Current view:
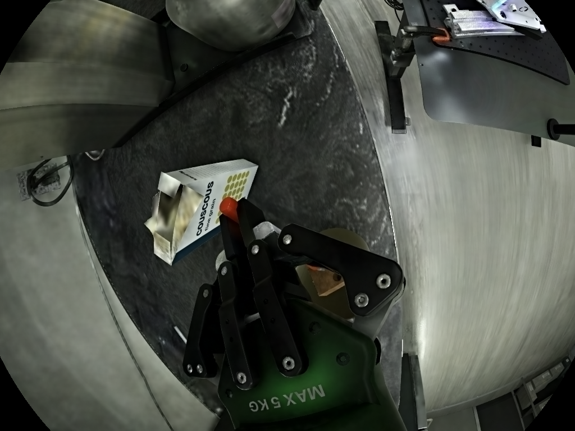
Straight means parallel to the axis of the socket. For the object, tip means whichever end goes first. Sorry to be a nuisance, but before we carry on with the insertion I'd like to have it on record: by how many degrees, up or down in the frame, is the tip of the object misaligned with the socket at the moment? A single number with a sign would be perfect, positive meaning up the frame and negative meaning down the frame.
-11°
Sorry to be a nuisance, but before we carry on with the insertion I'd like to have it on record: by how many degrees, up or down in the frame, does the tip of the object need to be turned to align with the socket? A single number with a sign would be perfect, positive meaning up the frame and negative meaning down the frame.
+11°
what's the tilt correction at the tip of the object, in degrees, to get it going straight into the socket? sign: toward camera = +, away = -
+2°
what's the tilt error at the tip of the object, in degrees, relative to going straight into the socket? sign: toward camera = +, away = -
-2°
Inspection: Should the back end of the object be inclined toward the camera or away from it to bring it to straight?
The back end should be inclined 2° away from the camera.
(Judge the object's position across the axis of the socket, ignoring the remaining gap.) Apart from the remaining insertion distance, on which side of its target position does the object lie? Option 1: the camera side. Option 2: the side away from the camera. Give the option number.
2
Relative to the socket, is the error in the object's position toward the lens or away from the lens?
Away from the lens
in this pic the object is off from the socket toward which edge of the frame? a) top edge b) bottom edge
a
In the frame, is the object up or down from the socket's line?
It's up from the line in the frame.
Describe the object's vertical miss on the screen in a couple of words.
Too far up
